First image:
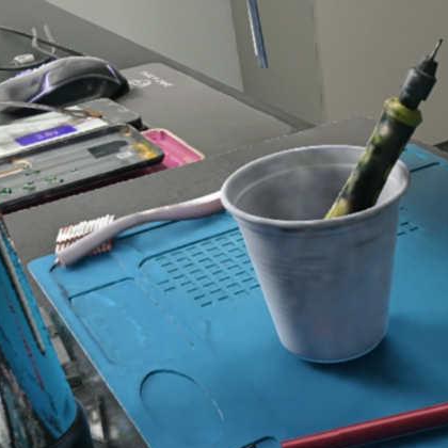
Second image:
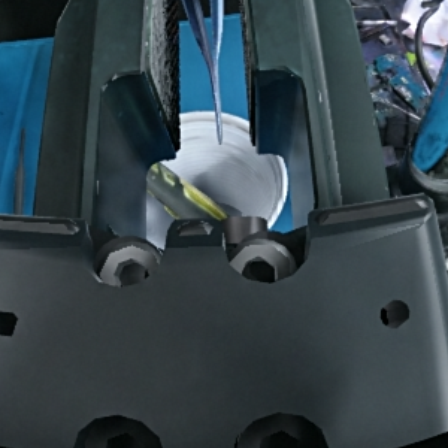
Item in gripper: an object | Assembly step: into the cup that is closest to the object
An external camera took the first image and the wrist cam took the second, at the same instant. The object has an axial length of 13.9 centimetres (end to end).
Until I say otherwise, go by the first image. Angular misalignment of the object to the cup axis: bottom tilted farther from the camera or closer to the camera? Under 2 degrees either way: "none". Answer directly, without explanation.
Closer
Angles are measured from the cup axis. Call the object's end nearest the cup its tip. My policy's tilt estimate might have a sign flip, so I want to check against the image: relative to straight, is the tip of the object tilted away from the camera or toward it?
The tip is tilted toward the camera.
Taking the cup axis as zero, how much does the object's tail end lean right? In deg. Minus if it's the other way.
-2
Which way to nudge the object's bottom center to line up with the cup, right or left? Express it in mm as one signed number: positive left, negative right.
-13.5
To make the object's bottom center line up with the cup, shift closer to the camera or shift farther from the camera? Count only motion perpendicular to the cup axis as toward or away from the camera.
Closer
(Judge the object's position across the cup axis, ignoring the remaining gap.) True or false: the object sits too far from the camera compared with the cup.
True
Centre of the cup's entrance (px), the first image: (315, 180)
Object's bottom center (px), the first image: (262, 66)
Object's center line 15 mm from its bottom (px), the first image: (255, 21)
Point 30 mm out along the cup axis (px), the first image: (306, 100)
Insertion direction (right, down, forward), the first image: [0.08, 0.85, 0.52]
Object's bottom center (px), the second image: (220, 134)
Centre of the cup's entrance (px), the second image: (197, 179)
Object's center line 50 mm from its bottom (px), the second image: (209, 32)
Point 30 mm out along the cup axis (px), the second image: (189, 137)
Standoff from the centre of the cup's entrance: 42.2 mm
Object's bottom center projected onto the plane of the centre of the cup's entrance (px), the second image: (227, 195)
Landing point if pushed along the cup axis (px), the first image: (278, 180)
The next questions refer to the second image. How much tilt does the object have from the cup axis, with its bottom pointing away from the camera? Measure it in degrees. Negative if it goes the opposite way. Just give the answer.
4
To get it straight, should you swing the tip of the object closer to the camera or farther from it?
closer
